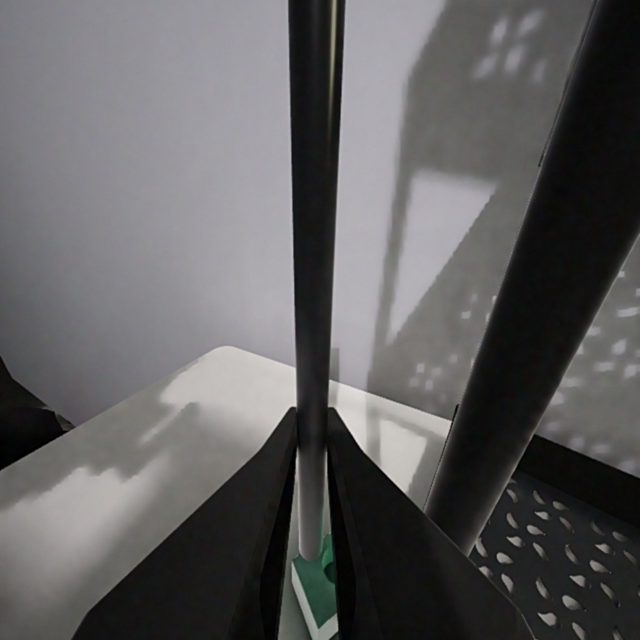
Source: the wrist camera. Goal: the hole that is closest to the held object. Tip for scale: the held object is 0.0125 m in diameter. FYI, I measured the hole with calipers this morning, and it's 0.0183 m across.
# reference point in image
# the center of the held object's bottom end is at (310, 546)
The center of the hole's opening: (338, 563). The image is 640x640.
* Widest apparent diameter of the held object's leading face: 28 px
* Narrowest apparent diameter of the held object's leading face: 23 px
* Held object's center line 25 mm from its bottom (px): (311, 518)
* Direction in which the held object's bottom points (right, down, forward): [-0.02, 0.92, 0.39]
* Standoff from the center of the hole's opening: 19.9 mm
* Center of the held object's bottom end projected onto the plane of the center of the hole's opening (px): (310, 565)
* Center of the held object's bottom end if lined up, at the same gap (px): (340, 545)

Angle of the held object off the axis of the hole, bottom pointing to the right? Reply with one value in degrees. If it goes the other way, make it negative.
1

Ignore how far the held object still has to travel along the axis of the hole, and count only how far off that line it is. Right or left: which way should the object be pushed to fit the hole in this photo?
It should be pushed to the right.

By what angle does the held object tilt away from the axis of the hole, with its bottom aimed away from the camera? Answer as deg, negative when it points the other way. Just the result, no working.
-1

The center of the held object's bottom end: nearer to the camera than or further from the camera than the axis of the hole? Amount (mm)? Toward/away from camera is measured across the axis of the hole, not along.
Nearer, 2.8 mm
